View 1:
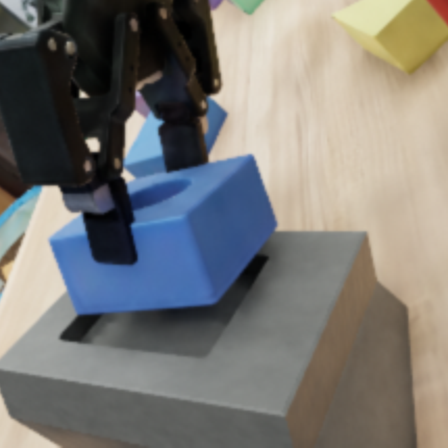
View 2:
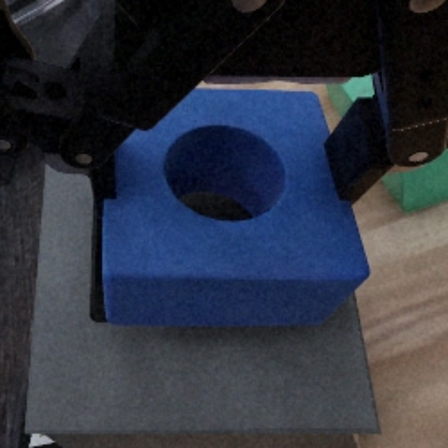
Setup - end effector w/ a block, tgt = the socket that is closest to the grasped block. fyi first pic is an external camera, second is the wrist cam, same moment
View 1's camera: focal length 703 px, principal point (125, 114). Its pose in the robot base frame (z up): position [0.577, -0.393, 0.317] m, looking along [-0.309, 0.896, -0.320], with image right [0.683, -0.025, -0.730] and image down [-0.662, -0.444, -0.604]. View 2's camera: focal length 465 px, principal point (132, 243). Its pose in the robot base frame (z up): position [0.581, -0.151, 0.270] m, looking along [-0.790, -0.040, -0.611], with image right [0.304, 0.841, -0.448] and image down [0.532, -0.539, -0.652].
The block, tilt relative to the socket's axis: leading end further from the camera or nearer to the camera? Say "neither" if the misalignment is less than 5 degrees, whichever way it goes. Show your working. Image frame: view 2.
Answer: Leading end at (206, 233)
30 mm back along its center line: (219, 185)
If it were straight, that would be at (213, 196)
The difference has a component of 13.0 px further from the camera
At about 2.69 px/mm, that's 13.0 / 2.69 = 4.8 mm
Its tail end leans asin(4.8 / 30) = 9° that way, so its leading end points nearer to the camera
So: Nearer
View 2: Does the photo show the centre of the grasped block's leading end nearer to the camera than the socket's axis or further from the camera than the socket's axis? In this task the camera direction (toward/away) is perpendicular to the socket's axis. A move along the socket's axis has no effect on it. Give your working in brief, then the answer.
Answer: View 2: leading end at (206, 233), socket at (185, 228)
View 1: leading end at (179, 269), socket at (165, 296)
Let g be the gap along the axis, d the offset away from view 2's camera, and s the offset to the right in view 2
s ≈ 8.6 mm
In view 2 it looks -1.1 mm out along the axis: 0.41 g + 0.91 d - 0.05 s = -1.1
In view 1 it looks 9.8 mm out along the axis: 0.86 g + 0.36 d + 0.35 s = 9.8
Solving: g = 10.1 mm, d = -5.3 mm
So: Nearer
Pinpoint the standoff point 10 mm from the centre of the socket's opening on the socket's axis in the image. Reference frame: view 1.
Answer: (160, 278)
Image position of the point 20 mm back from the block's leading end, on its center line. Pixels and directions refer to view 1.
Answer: (165, 230)
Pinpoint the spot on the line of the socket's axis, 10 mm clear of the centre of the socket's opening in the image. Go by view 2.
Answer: (185, 218)
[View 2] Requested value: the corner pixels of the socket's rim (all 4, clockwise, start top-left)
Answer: (94, 152), (270, 145), (293, 319), (89, 323)
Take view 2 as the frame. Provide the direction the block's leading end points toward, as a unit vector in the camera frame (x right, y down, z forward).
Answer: [-0.01, 0.51, 0.86]
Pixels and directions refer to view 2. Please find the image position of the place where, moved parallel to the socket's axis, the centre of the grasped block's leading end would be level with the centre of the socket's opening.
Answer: (204, 243)
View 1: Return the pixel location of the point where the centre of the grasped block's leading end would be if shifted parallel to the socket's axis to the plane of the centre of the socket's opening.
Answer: (185, 288)
